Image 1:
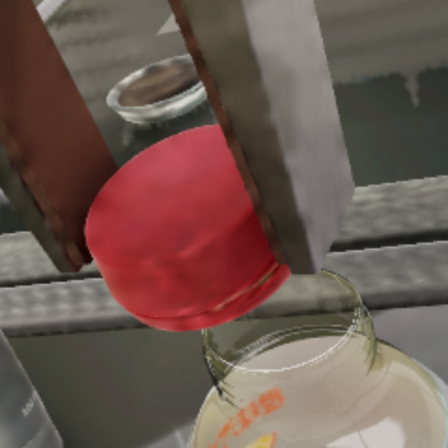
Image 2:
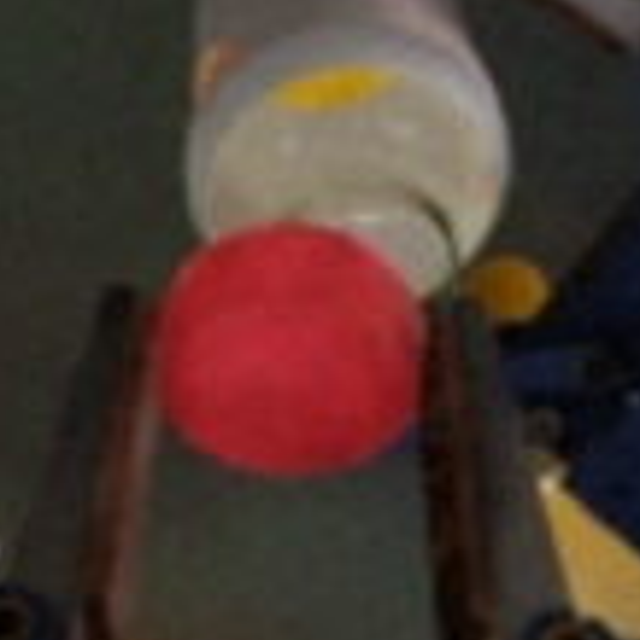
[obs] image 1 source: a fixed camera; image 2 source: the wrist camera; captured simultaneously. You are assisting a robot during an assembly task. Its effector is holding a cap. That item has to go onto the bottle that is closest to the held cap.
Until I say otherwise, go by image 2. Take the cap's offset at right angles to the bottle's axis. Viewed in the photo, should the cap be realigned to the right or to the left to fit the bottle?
Right

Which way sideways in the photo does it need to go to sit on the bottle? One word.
right

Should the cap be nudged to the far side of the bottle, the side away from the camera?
Yes

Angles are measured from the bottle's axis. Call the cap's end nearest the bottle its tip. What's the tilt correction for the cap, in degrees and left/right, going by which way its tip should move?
4° left

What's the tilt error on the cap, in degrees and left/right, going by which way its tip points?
4° right

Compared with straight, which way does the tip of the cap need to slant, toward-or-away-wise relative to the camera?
Away from the camera

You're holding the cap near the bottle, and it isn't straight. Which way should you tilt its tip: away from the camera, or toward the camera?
away

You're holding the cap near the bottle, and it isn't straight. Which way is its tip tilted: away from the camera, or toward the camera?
toward
